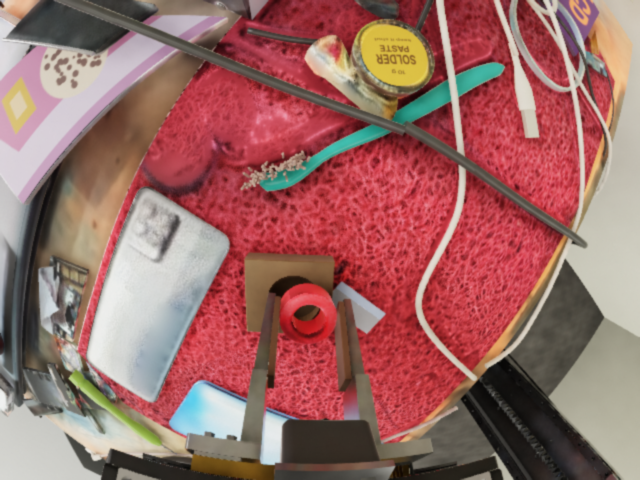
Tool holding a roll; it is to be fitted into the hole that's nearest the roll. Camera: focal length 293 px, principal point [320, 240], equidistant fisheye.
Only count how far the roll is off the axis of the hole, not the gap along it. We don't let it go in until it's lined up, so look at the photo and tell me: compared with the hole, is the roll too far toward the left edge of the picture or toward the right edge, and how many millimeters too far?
Toward the right edge, 7.1 mm
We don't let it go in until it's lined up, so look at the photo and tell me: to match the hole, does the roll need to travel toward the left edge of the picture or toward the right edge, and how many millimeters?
Toward the left edge, 7.1 mm
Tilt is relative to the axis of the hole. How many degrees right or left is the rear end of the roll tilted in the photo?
4.9° right.
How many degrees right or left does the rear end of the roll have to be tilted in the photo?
4.9° left.
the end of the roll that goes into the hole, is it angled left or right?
left
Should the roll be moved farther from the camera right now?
No
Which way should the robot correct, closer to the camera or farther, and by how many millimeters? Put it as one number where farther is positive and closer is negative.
-2.0 mm
